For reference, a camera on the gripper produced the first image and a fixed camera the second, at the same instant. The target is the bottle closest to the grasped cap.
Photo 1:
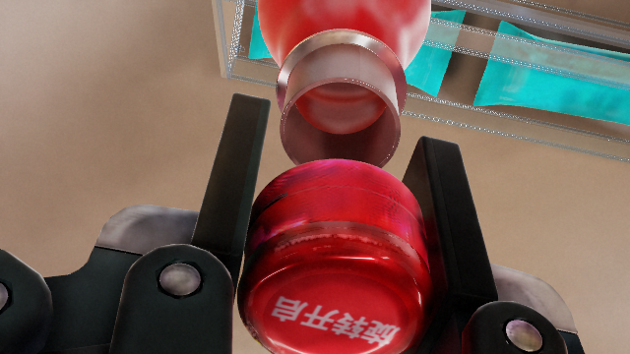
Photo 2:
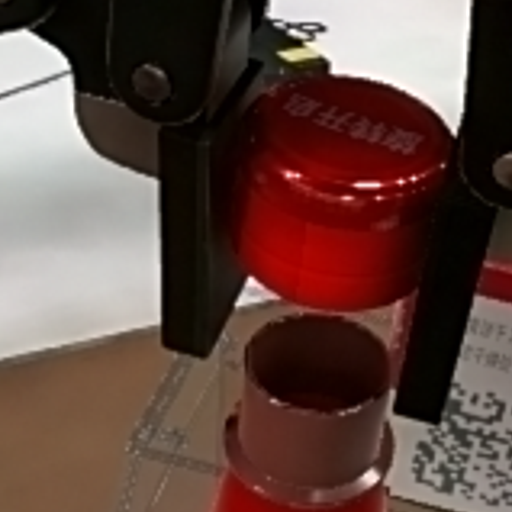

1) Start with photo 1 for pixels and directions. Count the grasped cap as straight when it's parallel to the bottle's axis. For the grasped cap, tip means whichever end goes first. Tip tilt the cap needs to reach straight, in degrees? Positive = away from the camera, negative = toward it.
+5.0°
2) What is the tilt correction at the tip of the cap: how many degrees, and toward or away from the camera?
5.0° away from the camera
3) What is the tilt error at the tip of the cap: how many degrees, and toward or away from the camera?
5.0° toward the camera
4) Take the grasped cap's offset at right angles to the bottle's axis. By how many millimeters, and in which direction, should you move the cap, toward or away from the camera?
3.1 mm toward the camera
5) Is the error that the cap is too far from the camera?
Yes
